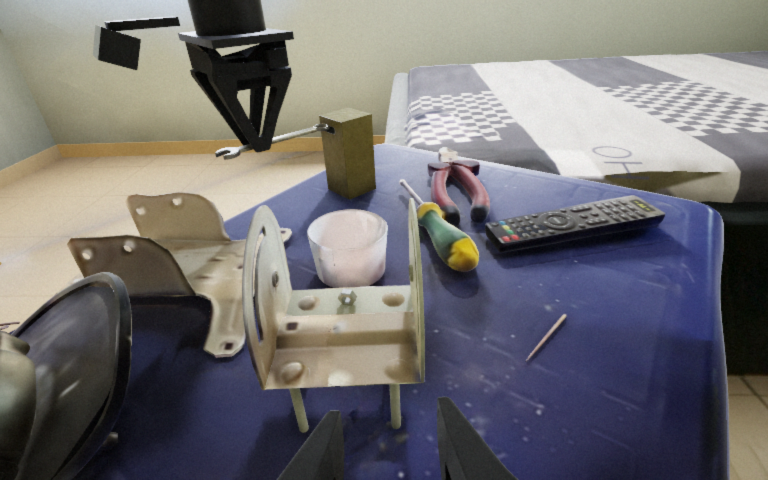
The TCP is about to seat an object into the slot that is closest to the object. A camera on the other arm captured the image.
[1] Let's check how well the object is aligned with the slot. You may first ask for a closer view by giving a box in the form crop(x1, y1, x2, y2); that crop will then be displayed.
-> crop(270, 90, 370, 190)
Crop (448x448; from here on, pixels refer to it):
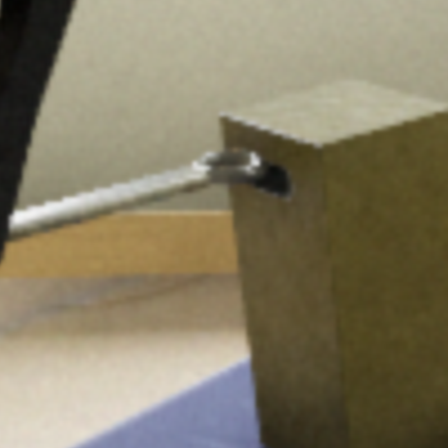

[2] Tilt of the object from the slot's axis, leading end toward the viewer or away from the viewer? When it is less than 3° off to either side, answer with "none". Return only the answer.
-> none

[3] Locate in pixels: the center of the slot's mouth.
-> x=264, y=176

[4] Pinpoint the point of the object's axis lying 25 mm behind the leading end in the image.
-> x=172, y=183

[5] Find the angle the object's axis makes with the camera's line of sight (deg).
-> 60

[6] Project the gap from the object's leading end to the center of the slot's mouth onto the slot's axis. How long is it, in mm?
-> 0.6 mm

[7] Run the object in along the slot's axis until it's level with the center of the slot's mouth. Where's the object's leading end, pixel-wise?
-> x=263, y=158
